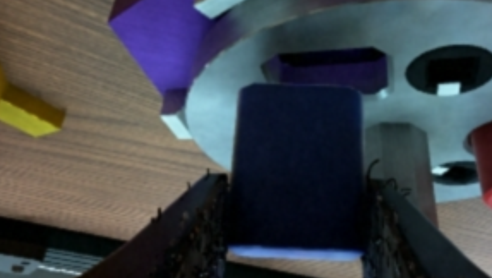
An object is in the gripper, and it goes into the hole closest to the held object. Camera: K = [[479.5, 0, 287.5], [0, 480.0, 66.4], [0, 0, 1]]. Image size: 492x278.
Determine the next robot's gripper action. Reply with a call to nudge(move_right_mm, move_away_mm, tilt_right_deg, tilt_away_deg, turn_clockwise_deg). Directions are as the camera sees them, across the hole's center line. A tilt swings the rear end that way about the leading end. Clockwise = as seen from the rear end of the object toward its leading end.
nudge(6.4, 3.0, 0, -9, -11)
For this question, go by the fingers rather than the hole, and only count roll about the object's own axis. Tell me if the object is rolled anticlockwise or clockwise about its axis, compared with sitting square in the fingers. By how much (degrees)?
0.0°
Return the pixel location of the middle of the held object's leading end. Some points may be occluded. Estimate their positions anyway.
(300, 99)
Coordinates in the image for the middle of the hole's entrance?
(328, 79)
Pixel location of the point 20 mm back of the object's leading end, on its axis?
(297, 191)
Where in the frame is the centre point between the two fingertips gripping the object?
(297, 201)
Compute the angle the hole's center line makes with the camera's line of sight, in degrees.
57.1
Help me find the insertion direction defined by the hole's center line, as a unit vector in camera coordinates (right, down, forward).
[0.05, -0.83, 0.56]
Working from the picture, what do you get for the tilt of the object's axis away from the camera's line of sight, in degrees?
68.1
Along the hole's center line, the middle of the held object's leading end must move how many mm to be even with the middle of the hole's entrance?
7 mm
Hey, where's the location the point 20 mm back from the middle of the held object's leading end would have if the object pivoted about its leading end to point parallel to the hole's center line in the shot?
(296, 187)
